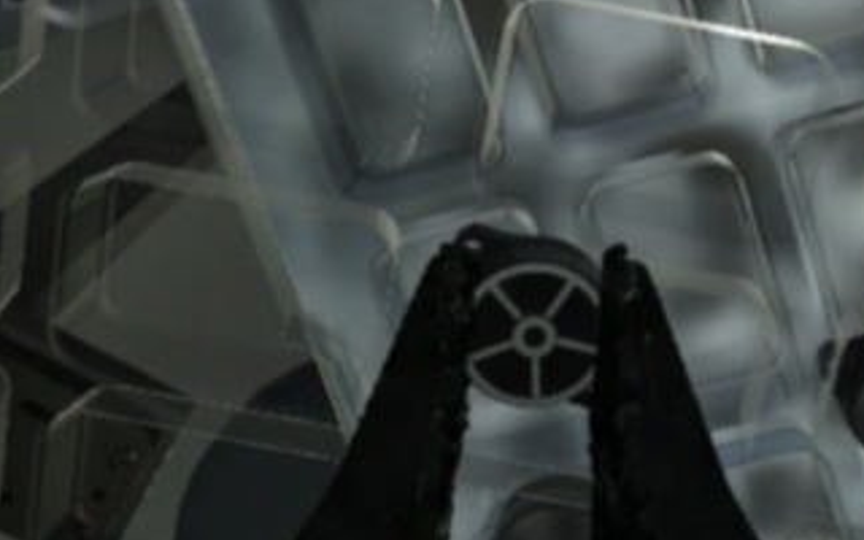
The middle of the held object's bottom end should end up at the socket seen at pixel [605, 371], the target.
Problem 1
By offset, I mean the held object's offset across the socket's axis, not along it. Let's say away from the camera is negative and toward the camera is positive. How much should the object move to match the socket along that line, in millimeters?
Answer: -11.5 mm

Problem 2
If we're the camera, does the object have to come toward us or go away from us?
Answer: away from us

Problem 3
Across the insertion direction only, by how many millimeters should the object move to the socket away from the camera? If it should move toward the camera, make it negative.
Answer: +11.5 mm

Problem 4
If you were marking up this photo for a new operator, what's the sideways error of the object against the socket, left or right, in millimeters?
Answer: Left, 9.7 mm

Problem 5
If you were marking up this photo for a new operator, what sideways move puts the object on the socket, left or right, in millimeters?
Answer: Right, 9.7 mm

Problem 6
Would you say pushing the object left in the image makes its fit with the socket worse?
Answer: Yes

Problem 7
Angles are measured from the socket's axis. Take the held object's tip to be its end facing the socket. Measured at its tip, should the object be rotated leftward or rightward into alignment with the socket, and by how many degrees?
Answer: Rightward, 6°
